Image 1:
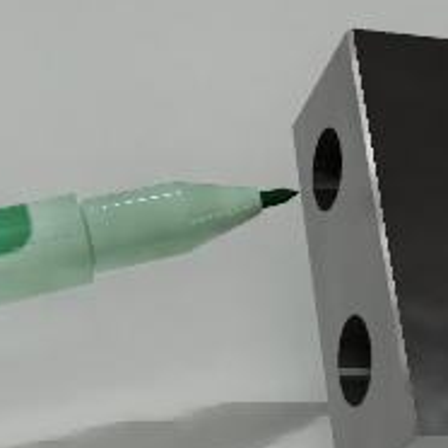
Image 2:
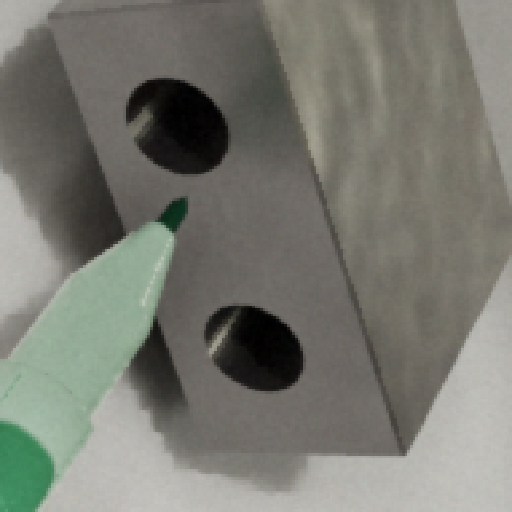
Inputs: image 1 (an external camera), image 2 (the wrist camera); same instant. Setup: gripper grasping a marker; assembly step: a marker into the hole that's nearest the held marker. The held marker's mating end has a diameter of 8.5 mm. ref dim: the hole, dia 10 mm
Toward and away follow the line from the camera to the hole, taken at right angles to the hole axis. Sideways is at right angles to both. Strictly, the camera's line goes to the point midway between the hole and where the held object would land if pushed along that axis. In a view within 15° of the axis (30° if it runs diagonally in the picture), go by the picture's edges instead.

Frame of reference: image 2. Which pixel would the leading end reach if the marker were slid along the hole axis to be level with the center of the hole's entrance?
(208, 167)

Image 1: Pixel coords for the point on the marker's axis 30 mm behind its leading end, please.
(36, 249)

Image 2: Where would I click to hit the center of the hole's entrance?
(176, 127)

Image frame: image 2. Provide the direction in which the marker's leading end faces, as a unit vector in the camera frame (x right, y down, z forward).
[0.52, -0.68, 0.53]

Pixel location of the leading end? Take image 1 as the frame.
(300, 191)

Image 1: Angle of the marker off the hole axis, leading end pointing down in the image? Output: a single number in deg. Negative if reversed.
-15

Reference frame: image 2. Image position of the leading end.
(189, 193)

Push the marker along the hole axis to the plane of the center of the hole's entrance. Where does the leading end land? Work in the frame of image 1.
(336, 193)

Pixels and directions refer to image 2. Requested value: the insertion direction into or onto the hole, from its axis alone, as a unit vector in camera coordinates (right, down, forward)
[0.44, -0.52, 0.73]

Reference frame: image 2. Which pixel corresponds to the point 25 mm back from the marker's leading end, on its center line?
(39, 403)

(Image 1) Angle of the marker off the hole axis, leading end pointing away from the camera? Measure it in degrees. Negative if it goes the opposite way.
-4

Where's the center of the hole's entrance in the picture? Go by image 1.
(326, 169)

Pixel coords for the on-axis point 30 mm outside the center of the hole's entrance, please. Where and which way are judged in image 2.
(22, 321)

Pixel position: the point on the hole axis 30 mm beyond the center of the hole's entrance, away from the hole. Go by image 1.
(70, 152)

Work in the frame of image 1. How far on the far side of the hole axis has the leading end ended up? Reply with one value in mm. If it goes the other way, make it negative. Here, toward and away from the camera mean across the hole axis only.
-3.8

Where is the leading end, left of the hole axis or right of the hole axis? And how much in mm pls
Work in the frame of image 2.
Right, 4.4 mm

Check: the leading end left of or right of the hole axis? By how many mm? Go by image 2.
Right, 4.4 mm
